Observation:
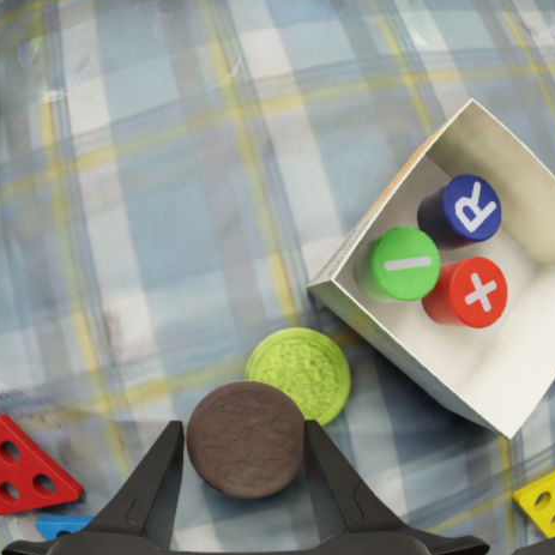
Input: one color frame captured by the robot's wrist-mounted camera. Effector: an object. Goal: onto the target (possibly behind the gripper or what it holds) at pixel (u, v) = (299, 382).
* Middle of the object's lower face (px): [247, 438]
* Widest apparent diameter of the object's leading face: 119 px
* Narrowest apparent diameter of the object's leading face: 113 px
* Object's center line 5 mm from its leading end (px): [247, 440]
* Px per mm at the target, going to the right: 2.4
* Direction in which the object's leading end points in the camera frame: [-0.04, 0.20, 0.98]
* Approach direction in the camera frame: [-0.04, 0.07, 1.00]
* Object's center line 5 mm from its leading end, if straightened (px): [247, 442]
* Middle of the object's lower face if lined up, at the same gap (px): [304, 390]
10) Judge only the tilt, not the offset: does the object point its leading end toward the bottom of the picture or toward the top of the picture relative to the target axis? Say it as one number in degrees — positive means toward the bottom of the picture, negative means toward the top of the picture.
8
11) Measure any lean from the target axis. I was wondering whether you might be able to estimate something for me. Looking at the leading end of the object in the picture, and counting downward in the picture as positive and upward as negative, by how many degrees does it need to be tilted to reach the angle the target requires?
-8°
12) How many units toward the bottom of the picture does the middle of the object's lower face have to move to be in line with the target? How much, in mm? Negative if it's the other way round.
-18.6
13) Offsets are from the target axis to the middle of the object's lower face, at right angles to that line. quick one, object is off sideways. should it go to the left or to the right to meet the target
to the right
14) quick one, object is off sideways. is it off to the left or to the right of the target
to the left
